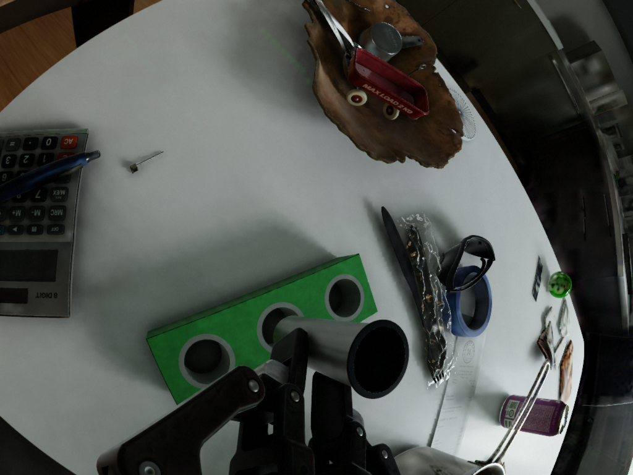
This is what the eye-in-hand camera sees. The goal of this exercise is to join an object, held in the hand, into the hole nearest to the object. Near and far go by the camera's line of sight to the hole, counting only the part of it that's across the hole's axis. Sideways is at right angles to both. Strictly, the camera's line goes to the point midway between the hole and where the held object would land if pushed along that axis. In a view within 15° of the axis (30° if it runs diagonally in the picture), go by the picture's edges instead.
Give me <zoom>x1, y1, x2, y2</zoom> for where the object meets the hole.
<zoom>160, 210, 400, 450</zoom>
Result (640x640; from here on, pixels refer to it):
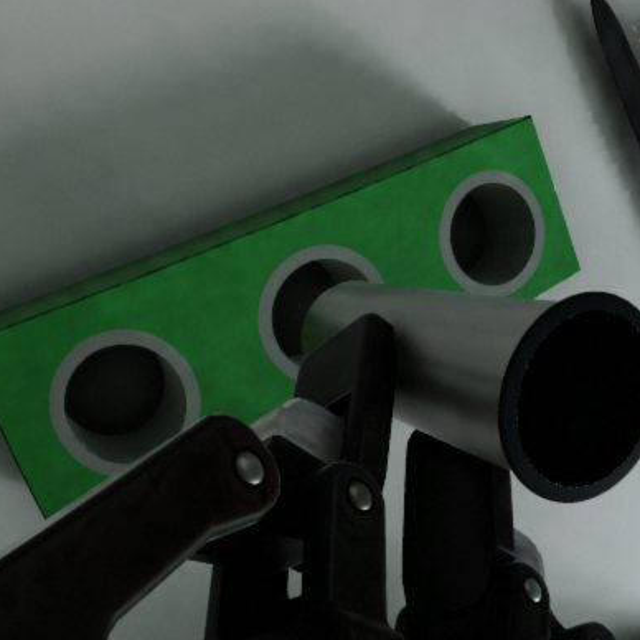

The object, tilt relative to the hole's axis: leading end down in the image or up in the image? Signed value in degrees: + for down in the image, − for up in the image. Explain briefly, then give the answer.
Leading end at (353, 336)
50 mm back along its center line: (472, 370)
If it were straight, that would be at (471, 371)
The difference has a component of 1.4 px up in the image
At about 5.45 px/mm, that's 1.4 / 5.45 = 0.3 mm
Its rear end leans asin(0.3 / 50) = 0° that way
Answer: 0

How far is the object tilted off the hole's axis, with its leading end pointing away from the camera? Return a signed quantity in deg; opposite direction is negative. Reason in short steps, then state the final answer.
If it were straight, the object would be seen about 26° from end-on
It's seen about 26° from end-on
Its rear end leans 26 - 26 = 0°
Answer: 0

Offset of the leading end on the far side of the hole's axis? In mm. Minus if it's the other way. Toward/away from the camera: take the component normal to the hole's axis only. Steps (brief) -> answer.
Leading end at (353, 336), hole at (326, 316)
Gap along the axis ≈ 31.4 mm
Pushed straight in, it lands at (303, 320)
Its miss has a component of 20.7 px towards the camera
Scale that way ≈ 3.4 px/mm
Offset = 20.7 / 3.4 = 6.1 mm
Answer: -6.1

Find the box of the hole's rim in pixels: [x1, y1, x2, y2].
[272, 258, 378, 372]

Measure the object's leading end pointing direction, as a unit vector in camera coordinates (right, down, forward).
[-0.50, 0.16, 0.85]

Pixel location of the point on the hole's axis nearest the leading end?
(378, 330)
